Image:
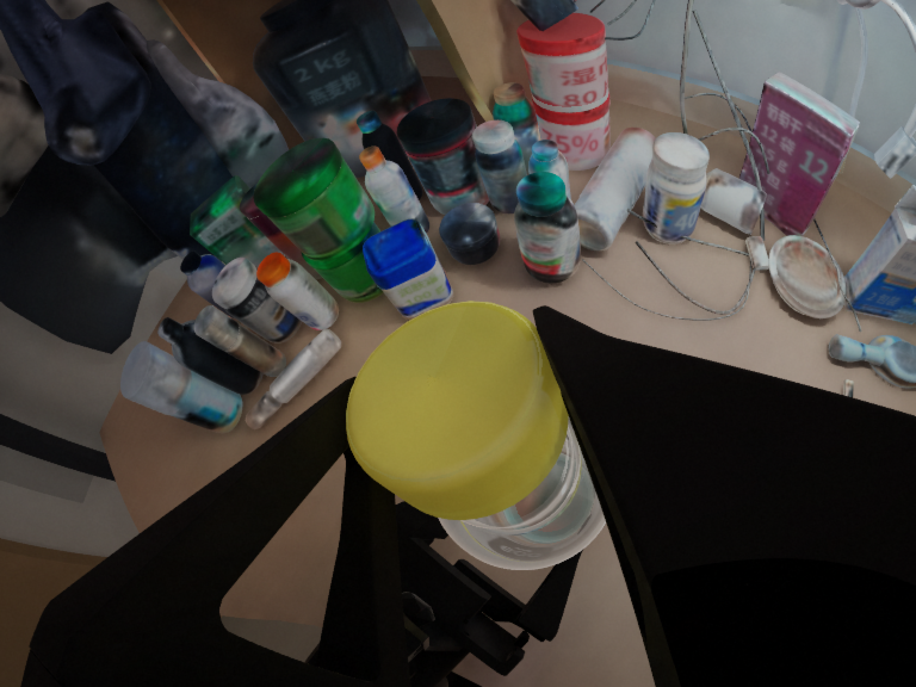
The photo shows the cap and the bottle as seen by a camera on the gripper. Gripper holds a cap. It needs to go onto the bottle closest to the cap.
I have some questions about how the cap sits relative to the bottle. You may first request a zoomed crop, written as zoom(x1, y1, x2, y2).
zoom(290, 210, 670, 590)
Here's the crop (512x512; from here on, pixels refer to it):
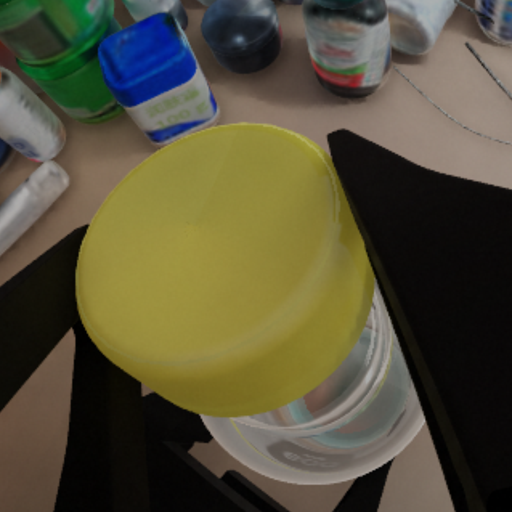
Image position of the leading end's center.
[245, 292]
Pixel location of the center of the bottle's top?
[275, 324]
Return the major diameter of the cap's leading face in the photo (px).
261 px
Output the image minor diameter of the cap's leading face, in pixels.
210 px
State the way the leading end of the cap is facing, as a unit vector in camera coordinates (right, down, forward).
[0.39, 0.63, 0.67]
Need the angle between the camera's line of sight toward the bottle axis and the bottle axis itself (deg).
15°
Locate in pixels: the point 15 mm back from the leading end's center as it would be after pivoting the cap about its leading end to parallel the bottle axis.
[217, 267]
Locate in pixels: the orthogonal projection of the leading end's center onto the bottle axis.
[260, 312]
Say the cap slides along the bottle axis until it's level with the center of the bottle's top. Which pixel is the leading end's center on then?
[262, 307]
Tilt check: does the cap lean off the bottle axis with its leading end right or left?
Right
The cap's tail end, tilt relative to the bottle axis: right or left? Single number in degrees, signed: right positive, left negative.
-8
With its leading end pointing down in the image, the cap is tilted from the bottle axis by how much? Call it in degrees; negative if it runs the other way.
17
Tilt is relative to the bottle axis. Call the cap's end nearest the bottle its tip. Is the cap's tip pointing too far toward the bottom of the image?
Yes
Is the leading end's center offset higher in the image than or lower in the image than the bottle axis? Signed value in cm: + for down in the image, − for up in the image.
-0.34
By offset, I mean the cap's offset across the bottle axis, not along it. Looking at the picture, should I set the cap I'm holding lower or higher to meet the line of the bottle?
lower
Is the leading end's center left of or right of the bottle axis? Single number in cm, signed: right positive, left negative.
-0.24
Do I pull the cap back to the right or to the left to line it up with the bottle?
right
